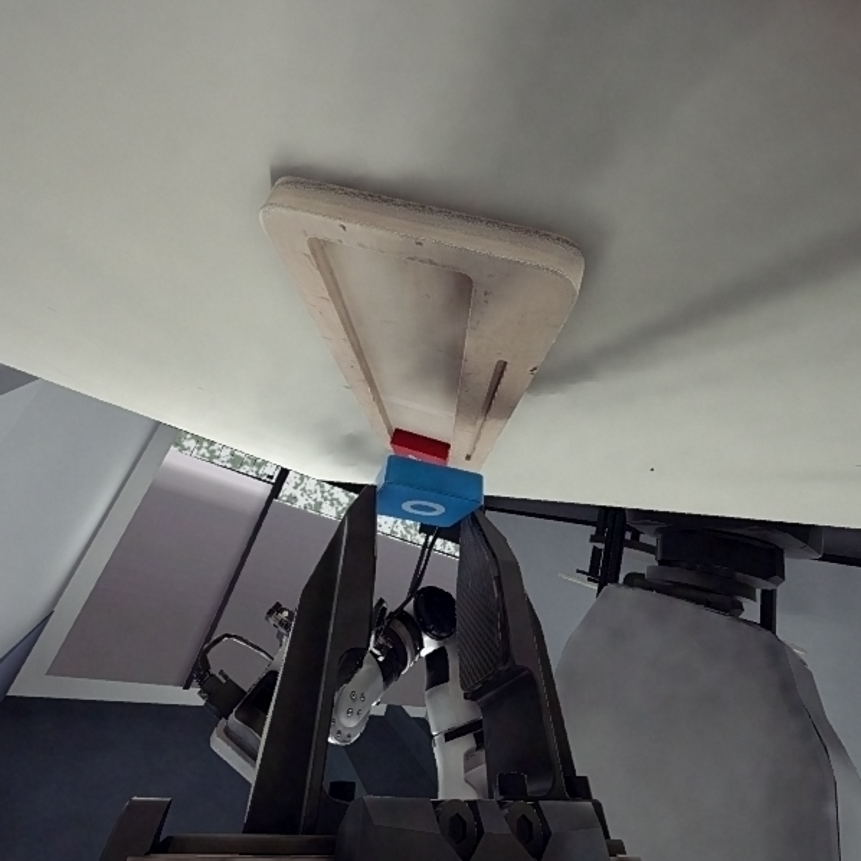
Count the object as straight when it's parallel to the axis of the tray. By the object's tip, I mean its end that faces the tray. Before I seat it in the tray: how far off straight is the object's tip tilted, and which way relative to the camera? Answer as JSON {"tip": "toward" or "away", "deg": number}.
{"tip": "away", "deg": 15}
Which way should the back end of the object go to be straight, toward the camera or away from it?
Away from the camera, by 15°.
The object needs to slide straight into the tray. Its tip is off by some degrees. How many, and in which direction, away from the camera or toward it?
15 degrees, away from the camera.
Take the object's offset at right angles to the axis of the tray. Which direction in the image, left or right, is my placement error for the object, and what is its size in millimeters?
Right, 14.7 mm
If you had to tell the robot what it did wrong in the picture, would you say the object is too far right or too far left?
I'd say it's too far right.
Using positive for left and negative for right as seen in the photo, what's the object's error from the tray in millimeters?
-14.7 mm
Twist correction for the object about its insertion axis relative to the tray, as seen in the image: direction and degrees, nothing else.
counterclockwise 18°
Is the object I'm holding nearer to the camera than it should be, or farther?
It's farther than it should be.
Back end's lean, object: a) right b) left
a
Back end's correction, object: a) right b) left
b
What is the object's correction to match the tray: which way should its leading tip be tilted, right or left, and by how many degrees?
Right, 10 degrees
